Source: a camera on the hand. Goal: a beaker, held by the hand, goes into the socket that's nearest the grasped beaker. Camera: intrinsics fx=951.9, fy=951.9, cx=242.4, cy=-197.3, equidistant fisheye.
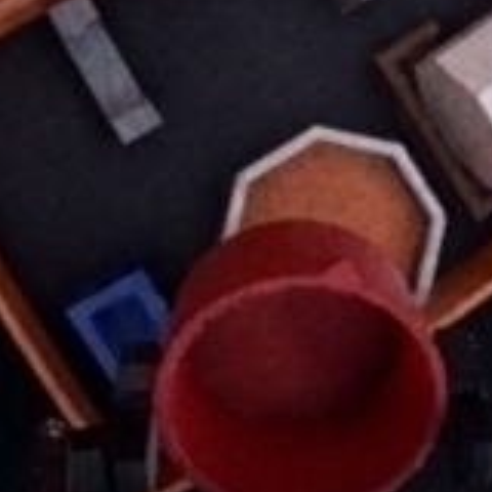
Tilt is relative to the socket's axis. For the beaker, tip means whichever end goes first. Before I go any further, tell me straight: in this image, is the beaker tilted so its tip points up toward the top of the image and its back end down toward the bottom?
Yes
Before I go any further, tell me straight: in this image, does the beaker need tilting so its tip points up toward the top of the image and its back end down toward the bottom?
No
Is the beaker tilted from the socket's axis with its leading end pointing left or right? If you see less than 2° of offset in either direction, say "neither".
right
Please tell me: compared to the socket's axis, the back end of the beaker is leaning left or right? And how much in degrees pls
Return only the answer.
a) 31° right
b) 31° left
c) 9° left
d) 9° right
c
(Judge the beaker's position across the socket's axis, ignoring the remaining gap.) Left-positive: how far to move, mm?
-24.4 mm
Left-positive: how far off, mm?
24.4 mm
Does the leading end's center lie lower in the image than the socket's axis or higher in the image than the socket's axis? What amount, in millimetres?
lower, 14.3 mm
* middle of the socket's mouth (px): [334, 241]
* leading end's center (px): [293, 329]
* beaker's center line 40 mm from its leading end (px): [300, 402]
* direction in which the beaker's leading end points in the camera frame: [0.02, 0.17, 0.98]
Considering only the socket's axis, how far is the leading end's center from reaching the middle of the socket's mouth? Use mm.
Unclear from nearly end-on: about 52 to 82 mm. A look from the side would settle it.
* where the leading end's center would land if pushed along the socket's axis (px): [253, 290]
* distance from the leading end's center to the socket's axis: 28.3 mm
